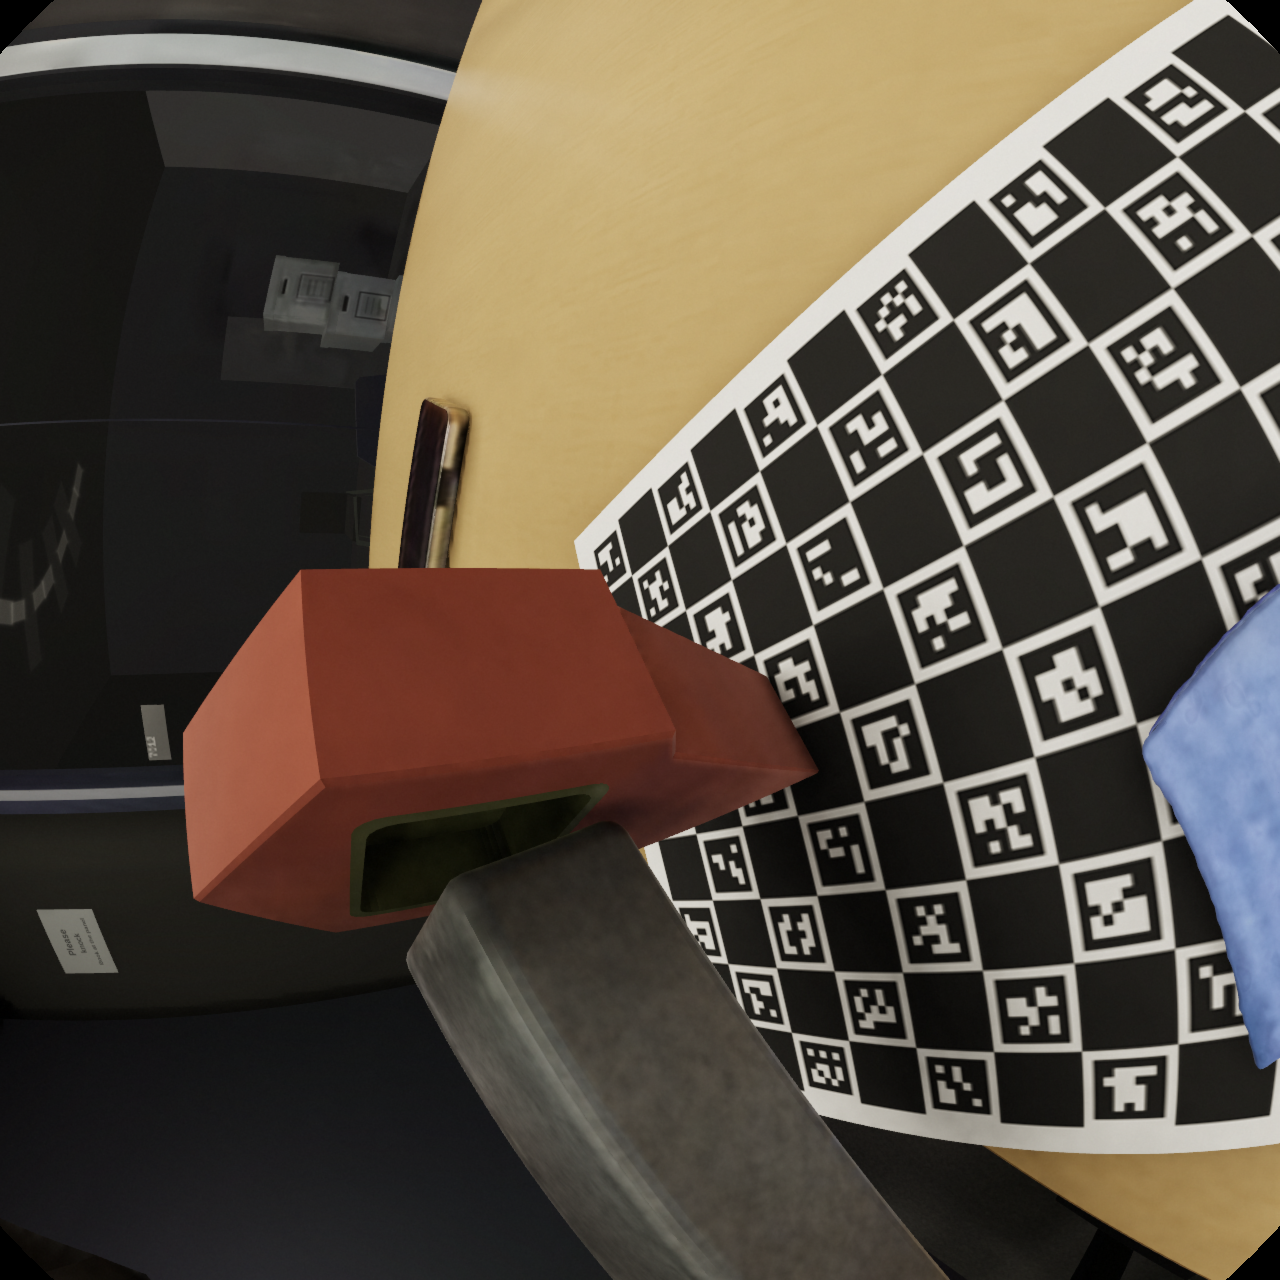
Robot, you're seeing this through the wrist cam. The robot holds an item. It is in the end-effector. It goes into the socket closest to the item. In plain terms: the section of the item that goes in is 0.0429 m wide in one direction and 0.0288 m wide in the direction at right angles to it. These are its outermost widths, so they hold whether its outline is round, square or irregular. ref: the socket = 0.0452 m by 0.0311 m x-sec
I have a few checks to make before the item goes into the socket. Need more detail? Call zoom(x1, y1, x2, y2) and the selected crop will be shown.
zoom(290, 550, 1020, 1280)
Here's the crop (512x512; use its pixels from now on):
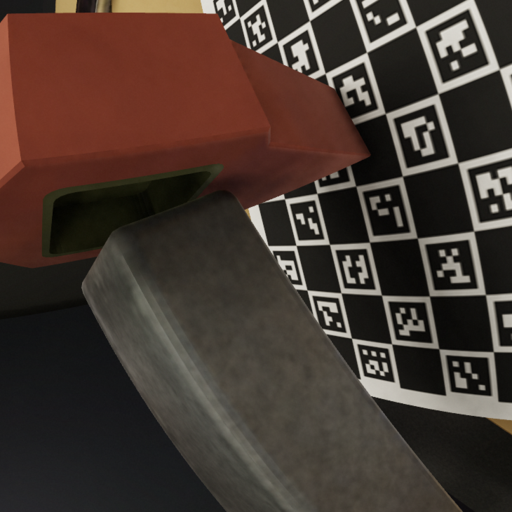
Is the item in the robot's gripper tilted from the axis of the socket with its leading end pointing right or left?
left
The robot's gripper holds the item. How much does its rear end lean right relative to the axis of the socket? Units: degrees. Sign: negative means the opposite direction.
9.4
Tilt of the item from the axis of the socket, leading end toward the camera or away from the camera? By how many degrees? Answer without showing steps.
toward, 0.5 degrees
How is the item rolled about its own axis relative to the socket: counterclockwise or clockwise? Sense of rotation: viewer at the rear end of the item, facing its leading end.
clockwise
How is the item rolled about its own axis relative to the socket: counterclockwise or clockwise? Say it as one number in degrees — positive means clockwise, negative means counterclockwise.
3.5
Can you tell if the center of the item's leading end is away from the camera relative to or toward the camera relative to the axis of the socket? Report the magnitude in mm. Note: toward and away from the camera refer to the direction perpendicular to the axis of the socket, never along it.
away, 1.6 mm
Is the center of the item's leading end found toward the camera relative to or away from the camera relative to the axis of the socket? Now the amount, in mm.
away, 1.6 mm
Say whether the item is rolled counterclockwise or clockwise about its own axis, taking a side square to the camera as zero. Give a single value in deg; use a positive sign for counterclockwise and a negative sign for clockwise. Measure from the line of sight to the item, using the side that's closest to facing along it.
-22.6
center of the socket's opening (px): (119, 220)
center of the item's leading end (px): (144, 239)
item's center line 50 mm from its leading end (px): (263, 428)
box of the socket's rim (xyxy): [48, 167, 217, 256]
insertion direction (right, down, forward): [-0.38, -0.79, 0.49]
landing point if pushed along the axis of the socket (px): (137, 217)
